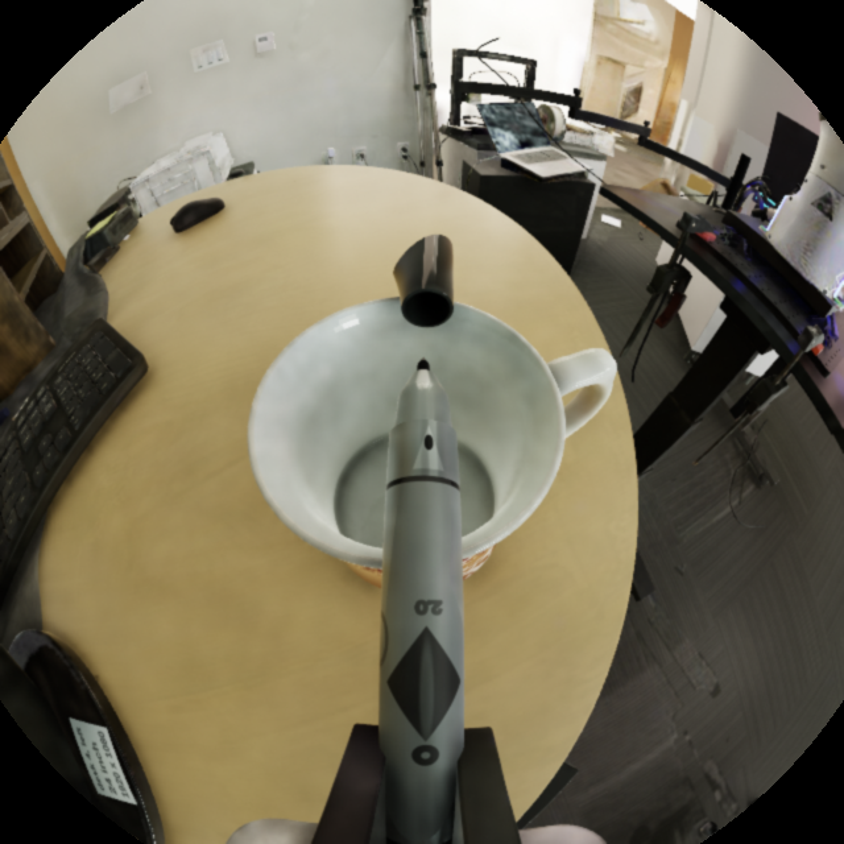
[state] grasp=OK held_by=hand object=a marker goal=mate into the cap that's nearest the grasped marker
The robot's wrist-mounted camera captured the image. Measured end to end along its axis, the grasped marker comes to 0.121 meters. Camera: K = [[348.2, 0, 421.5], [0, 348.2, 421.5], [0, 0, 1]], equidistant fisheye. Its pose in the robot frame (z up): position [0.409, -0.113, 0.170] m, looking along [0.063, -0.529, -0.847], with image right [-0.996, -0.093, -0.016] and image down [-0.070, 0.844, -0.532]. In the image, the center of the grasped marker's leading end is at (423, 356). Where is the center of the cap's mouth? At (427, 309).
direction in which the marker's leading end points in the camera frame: [0.01, -0.85, 0.53]
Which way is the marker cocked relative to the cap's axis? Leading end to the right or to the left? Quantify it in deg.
left, 1°
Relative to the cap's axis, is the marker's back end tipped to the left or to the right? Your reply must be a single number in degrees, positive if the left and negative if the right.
-1
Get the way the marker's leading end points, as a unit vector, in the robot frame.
[0.09, -1.00, 0.00]
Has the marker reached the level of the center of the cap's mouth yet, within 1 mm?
no
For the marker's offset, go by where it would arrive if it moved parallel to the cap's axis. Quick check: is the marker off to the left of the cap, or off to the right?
It's off to the left.
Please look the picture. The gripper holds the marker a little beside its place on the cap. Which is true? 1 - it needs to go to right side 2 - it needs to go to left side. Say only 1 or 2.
1
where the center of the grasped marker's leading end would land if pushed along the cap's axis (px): (425, 303)
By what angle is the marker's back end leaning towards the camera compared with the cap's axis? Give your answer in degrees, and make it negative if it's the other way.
1
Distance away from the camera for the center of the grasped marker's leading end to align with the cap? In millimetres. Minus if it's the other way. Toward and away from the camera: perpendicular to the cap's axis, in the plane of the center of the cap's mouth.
2.3
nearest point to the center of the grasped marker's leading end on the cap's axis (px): (426, 362)
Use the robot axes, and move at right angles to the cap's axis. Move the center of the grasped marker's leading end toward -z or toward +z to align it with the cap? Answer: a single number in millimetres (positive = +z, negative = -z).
-2.3
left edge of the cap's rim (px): (404, 308)
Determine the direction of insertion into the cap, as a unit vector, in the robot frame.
[0.07, -1.00, 0.01]
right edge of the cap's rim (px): (450, 310)
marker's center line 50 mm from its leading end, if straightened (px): (417, 555)
